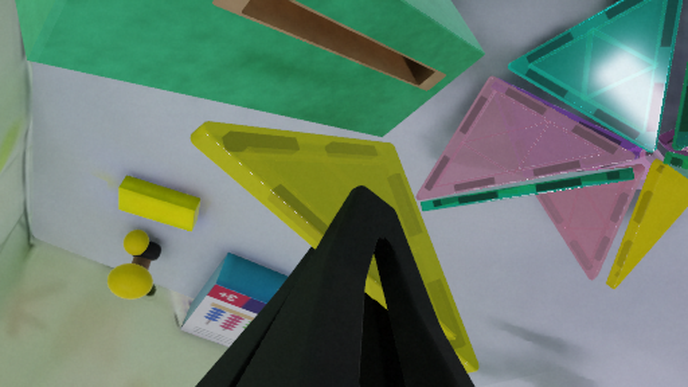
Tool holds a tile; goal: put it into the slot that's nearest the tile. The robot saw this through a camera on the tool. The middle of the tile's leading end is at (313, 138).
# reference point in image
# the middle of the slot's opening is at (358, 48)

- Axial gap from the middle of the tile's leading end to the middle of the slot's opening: 17 mm
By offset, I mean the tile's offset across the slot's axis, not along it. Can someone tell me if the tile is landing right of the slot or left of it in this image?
It's landing left of it.
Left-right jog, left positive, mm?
-21 mm
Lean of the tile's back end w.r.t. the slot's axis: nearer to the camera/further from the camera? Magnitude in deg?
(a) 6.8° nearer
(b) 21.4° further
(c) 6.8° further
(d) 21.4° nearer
c
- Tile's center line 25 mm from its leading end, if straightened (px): (350, 222)
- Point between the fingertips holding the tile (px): (368, 206)
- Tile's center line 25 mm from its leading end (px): (344, 228)
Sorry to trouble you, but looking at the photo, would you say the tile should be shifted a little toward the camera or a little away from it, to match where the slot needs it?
toward
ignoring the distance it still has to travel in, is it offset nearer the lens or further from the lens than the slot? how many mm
further from the lens, 2 mm
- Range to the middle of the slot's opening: 13.0 cm
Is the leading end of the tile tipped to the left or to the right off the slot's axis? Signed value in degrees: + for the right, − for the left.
5.2
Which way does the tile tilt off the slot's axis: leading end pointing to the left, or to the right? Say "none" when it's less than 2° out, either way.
Right
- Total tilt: 8.6°
